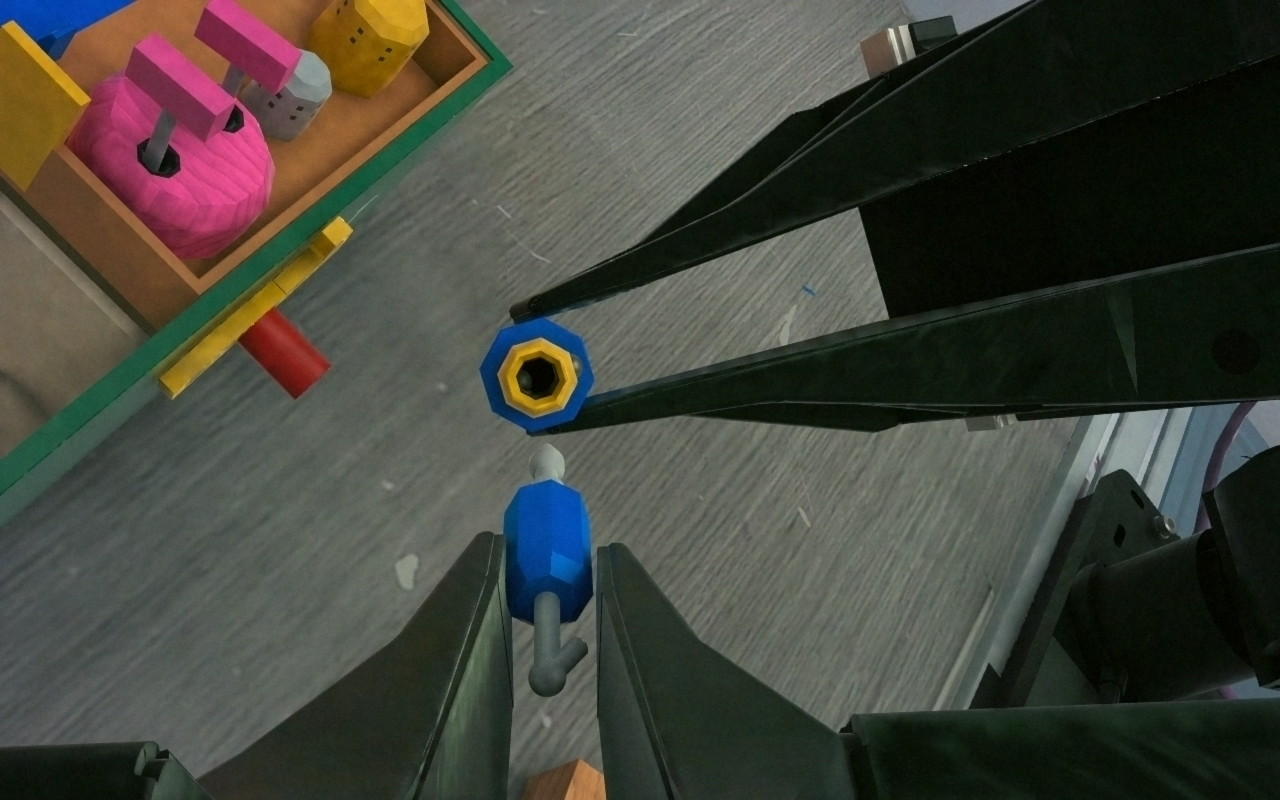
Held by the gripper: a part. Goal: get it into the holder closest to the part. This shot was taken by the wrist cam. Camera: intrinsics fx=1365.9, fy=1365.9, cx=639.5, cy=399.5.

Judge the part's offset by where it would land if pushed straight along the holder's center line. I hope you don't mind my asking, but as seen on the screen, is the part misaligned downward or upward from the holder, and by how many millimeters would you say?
Downward, 7.2 mm

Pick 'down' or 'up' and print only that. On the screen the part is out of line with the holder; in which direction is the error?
down

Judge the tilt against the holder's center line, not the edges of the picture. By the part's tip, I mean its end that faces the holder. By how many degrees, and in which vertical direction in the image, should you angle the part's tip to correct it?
20.2° down

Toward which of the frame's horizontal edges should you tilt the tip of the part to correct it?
Toward the bottom edge

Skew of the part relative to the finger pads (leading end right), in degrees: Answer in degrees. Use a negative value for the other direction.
-0.1
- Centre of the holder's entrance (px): (537, 378)
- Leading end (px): (546, 448)
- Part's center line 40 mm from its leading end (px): (547, 629)
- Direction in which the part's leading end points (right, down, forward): [-0.06, -0.42, 0.91]
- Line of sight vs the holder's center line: 3.6°
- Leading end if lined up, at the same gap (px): (535, 391)
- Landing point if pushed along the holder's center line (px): (547, 427)
